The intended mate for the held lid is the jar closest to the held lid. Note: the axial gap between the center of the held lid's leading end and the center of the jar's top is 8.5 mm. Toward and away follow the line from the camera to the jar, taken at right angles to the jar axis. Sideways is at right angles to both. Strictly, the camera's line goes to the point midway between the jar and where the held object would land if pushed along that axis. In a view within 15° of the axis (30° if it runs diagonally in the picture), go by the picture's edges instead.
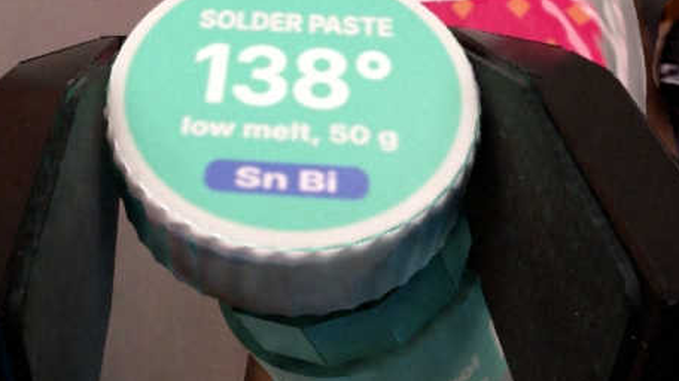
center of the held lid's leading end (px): (290,154)
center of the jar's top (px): (319,197)
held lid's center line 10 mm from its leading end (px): (291,97)
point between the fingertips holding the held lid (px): (281,47)
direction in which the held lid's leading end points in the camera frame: [0.01, 0.69, 0.73]
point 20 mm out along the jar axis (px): (253,84)
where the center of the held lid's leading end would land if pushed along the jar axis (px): (315,198)
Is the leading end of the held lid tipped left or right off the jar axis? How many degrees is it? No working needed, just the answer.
18.0 deg left
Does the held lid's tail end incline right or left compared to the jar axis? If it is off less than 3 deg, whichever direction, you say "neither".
right
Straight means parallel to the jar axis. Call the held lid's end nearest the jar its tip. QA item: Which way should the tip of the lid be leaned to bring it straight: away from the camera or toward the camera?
The tip should be leaned 13.3° toward the camera.
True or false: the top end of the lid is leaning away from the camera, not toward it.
False
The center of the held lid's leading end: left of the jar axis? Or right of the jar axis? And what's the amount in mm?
0.4 mm left
